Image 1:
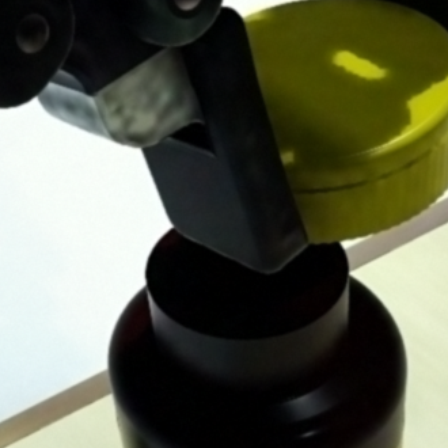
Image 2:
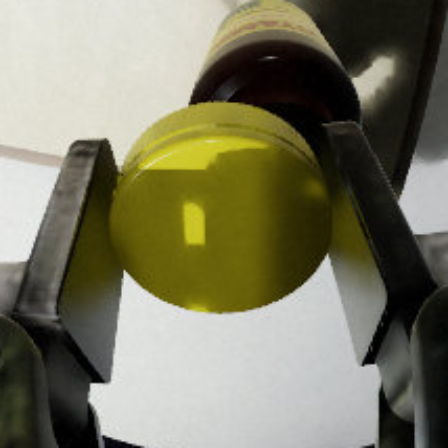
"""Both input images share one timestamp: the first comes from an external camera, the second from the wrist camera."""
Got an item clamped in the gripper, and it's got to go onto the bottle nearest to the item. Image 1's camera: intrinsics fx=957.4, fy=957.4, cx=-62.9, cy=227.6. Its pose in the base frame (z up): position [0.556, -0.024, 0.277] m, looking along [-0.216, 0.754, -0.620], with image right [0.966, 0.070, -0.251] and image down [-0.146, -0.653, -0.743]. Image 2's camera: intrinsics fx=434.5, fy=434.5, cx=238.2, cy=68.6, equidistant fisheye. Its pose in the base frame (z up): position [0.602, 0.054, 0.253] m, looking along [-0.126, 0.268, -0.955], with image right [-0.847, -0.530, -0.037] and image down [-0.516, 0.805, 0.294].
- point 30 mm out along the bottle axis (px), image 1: (232, 119)
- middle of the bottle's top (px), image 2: (278, 163)
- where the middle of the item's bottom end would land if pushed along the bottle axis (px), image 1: (317, 242)
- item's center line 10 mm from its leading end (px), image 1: (312, 97)
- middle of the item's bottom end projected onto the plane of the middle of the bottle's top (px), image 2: (226, 150)
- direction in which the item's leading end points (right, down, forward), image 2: [-0.06, -0.27, 0.96]
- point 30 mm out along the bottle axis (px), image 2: (285, 244)
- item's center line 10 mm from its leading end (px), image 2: (221, 225)
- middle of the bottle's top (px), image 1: (243, 267)
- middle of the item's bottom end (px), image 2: (220, 195)
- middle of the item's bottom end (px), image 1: (316, 148)

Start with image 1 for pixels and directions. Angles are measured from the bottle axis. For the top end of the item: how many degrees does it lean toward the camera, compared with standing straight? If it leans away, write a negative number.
+4°

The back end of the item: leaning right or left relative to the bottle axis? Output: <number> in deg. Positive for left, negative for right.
+3

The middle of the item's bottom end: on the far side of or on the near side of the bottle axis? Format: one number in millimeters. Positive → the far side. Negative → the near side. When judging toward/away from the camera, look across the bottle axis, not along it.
+5.5

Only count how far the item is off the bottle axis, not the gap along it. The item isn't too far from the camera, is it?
Yes, it is.

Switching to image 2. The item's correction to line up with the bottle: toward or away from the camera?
Away

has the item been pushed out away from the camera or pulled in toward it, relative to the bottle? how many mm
pulled in toward the camera, 3.6 mm
